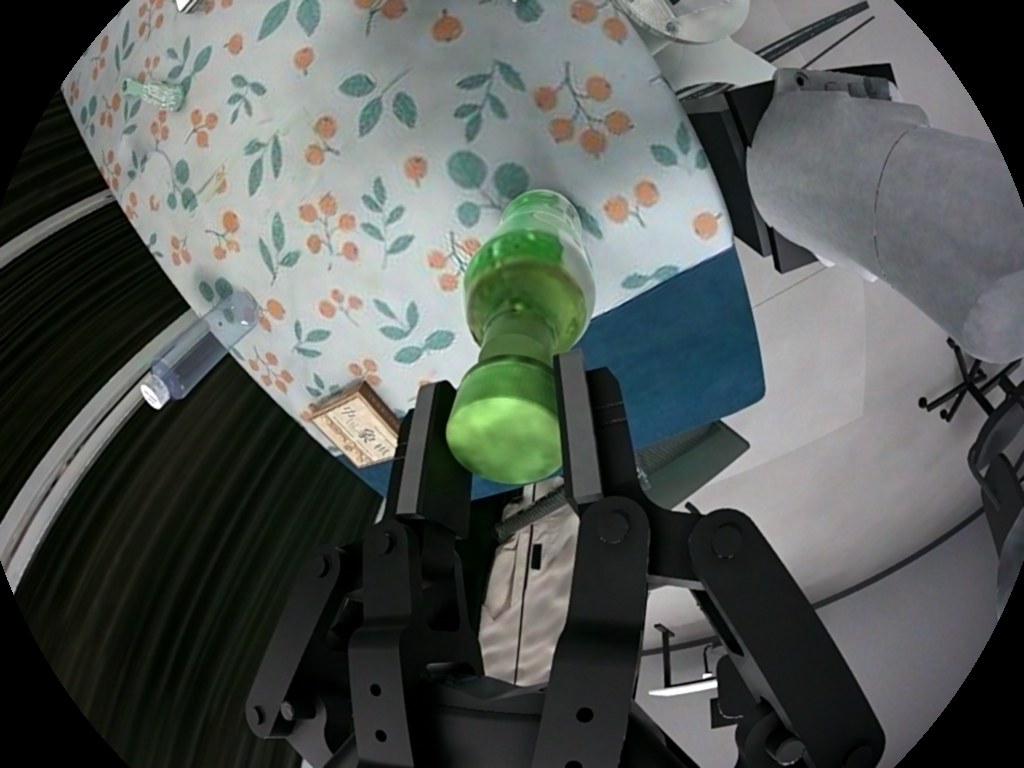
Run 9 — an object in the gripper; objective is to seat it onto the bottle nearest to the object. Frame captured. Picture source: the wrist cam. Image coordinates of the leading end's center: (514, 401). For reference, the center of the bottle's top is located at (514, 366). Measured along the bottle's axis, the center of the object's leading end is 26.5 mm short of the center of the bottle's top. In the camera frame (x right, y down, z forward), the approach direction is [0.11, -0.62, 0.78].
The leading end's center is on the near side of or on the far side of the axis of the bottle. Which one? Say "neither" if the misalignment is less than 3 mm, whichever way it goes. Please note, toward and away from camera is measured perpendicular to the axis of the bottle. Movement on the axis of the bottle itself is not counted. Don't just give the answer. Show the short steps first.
Leading end at (514, 401), bottle at (514, 366)
Gap along the axis ≈ 26.5 mm
Pushed straight on, it lands at (522, 348)
Its miss has a component of 19.2 px to the near side
Scale that way ≈ 2.5 px/mm
Offset = 19.2 / 2.5 = 7.7 mm
So: Near side
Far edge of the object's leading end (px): (507, 440)
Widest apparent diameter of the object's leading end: 113 px
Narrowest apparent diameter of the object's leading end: 87 px
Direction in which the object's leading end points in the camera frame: [0.11, -0.60, 0.80]
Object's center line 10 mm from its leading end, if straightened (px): (509, 427)
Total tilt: 1°
